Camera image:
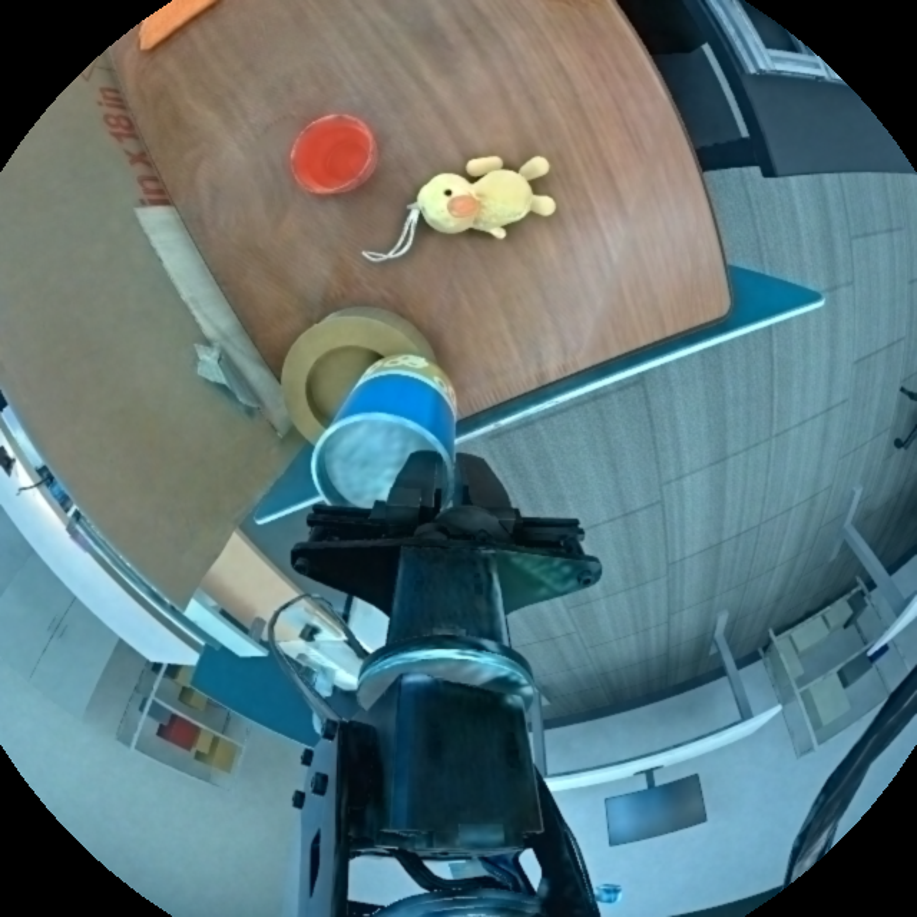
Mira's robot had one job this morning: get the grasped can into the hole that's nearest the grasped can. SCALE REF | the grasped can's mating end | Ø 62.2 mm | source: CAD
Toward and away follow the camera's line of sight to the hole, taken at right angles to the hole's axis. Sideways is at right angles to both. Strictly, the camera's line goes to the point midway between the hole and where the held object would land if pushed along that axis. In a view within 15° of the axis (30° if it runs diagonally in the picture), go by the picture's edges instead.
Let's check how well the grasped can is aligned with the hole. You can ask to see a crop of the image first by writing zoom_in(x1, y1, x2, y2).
zoom_in(150, 240, 540, 630)
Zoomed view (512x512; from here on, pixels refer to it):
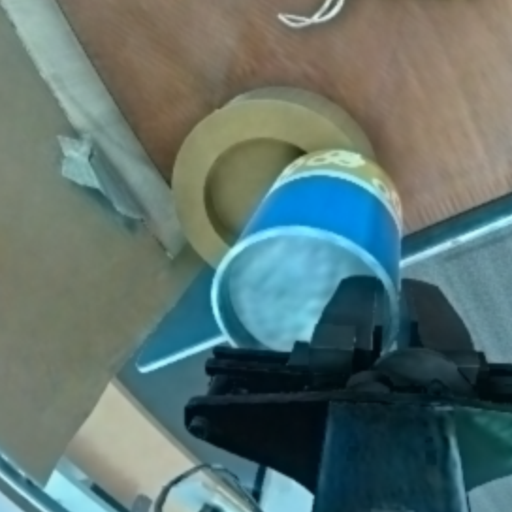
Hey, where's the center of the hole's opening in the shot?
(268, 204)
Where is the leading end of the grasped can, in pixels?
(335, 212)
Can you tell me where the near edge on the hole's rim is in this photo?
(295, 145)
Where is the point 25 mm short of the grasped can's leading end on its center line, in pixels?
(327, 238)
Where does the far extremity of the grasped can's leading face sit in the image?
(309, 262)
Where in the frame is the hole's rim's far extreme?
(245, 257)
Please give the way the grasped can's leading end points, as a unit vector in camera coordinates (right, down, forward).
[0.02, -0.56, 0.83]
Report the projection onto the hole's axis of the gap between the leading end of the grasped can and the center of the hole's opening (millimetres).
2.7
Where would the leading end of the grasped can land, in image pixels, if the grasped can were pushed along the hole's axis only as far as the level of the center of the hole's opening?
(336, 210)
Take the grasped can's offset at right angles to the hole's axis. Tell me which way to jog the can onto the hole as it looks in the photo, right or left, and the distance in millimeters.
Left, 30.4 millimeters
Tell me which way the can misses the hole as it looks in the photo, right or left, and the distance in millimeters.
Right, 30.4 millimeters
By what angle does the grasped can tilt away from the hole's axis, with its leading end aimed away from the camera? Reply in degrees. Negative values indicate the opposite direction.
0
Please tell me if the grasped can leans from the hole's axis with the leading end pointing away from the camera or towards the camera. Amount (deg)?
0°
